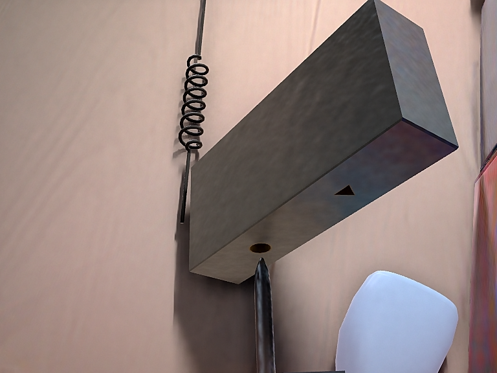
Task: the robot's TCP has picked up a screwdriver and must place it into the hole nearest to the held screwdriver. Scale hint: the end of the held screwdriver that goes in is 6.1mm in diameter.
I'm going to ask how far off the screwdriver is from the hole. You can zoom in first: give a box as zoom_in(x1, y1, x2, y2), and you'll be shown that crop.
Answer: zoom_in(210, 220, 320, 330)
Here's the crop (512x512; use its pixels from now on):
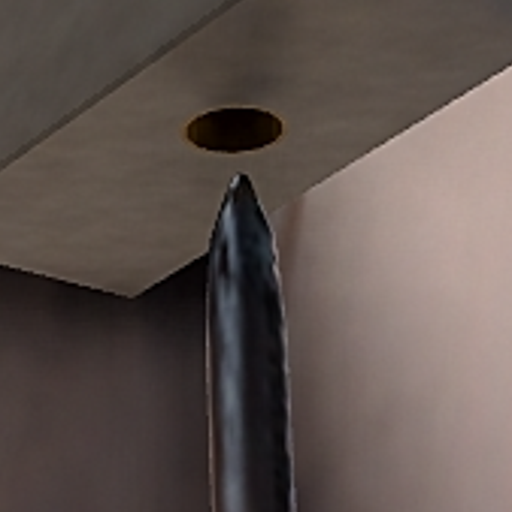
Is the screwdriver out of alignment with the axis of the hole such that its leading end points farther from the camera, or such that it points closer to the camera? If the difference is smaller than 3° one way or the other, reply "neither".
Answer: Farther
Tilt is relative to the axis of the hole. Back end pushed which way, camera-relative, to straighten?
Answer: Away from the camera.
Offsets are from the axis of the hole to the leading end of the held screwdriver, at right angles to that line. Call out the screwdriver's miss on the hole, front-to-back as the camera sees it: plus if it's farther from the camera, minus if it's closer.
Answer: +3.3 mm
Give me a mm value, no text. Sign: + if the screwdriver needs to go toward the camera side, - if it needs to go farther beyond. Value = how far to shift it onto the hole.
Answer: 3.3
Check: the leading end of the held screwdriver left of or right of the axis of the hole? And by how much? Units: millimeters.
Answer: 0.2 mm right
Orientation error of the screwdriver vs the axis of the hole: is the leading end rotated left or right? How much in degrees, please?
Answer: 1° right
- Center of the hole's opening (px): [234, 130]
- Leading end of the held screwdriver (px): [239, 176]
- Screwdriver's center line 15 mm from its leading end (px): [247, 344]
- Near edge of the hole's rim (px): [233, 107]
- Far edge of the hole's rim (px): [235, 152]
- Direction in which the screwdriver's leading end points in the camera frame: [-0.02, -0.75, 0.66]
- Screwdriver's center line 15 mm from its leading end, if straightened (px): [250, 357]
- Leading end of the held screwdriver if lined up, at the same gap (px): [235, 157]
